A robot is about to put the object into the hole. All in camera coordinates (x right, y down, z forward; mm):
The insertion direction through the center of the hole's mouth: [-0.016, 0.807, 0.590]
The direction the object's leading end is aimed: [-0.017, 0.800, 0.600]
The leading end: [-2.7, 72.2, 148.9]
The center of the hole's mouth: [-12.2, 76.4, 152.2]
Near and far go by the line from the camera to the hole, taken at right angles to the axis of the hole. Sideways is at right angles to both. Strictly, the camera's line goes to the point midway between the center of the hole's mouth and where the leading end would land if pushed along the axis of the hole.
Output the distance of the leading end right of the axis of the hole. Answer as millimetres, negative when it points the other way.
9.4
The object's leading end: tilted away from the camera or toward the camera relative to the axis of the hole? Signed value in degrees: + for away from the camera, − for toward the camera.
1
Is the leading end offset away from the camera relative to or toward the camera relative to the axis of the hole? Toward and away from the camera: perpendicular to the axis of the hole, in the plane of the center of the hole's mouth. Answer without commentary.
toward
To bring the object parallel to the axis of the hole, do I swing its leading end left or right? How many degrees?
0°
